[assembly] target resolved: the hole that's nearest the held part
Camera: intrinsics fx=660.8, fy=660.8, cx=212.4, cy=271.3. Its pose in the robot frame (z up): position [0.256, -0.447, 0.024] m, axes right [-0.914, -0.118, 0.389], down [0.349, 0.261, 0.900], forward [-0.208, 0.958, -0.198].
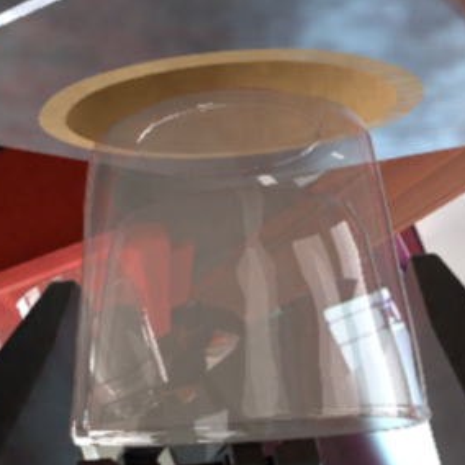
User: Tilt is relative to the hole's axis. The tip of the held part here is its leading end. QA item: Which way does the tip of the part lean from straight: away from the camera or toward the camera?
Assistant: The tip leans 9° away from the camera.
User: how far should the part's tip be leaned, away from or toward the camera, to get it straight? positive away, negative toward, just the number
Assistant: -9°
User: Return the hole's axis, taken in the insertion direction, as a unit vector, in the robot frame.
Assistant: [-0.30, -0.22, -0.93]
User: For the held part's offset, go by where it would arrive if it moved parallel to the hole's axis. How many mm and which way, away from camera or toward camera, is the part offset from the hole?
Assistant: 2.5 mm toward the camera.
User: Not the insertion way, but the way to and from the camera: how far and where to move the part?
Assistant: 2.5 mm farther from the camera
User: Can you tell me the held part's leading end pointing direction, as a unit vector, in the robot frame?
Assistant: [-0.34, -0.07, -0.94]
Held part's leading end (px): (232, 139)
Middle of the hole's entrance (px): (230, 118)
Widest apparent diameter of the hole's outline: 332 px
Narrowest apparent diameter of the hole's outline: 89 px
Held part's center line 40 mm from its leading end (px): (244, 380)
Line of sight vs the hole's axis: 75 degrees
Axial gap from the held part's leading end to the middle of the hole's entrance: 0.42 cm
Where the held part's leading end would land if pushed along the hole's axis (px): (230, 114)
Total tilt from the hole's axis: 9 degrees
